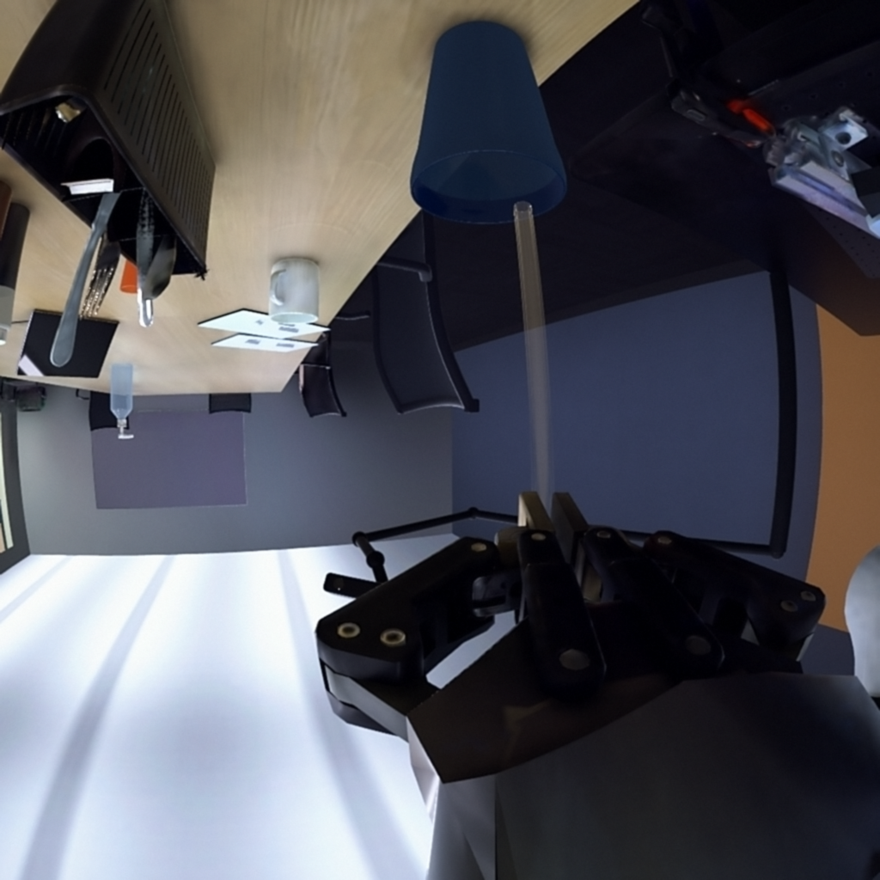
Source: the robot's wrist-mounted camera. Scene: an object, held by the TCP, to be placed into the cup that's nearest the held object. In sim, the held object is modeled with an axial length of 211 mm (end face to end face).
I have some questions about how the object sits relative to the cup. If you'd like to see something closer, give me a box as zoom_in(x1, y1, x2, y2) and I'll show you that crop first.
zoom_in(340, 0, 680, 340)
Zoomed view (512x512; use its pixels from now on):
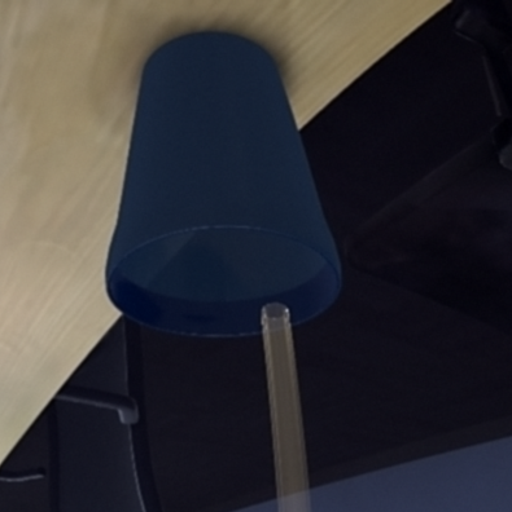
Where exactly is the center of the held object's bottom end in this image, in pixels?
[274, 311]
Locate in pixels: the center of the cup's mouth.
[223, 289]
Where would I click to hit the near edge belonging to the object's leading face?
[274, 302]
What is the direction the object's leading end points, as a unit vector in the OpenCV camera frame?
[0.02, -0.97, 0.23]
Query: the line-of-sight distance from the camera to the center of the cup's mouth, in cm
25.0 cm
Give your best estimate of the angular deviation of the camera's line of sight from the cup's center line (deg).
61 degrees
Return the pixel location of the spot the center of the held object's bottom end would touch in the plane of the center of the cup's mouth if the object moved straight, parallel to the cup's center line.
[272, 285]
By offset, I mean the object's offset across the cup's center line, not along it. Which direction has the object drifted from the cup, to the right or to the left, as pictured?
It has drifted to the right.
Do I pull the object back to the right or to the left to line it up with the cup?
left
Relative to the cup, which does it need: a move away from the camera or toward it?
away
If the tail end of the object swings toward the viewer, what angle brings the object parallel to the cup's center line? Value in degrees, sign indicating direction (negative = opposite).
-17
